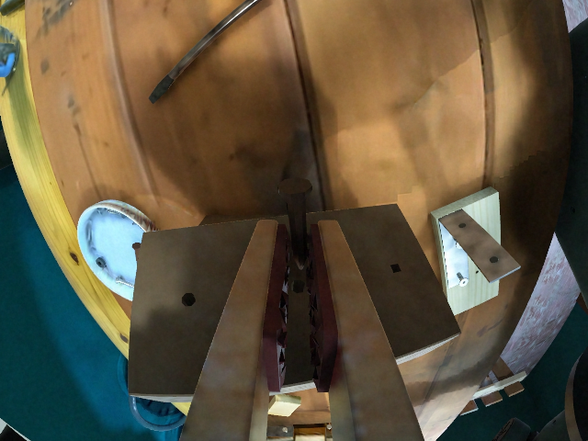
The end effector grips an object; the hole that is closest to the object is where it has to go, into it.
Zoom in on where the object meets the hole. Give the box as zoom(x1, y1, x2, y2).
zoom(220, 160, 380, 320)
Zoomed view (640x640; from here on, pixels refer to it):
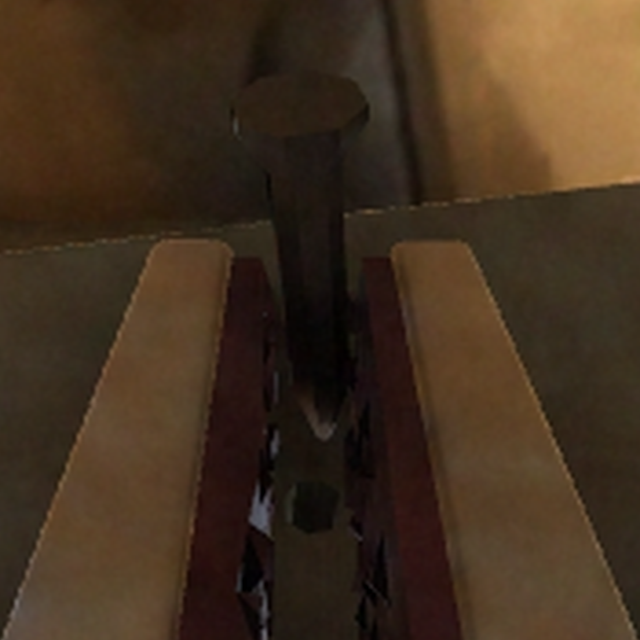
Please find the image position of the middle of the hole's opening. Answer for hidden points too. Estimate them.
(313, 506)
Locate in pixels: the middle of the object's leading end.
(324, 435)
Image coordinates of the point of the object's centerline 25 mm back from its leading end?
(301, 141)
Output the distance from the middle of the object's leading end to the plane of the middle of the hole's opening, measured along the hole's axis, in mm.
11.8 mm
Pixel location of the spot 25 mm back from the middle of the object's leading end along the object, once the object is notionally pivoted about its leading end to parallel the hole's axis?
(355, 205)
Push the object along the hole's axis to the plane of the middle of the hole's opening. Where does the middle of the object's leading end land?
(313, 506)
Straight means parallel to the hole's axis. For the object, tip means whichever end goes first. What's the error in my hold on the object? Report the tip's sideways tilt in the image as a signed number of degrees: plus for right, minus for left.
9°
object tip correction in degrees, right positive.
-9
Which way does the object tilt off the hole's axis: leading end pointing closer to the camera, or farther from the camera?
closer
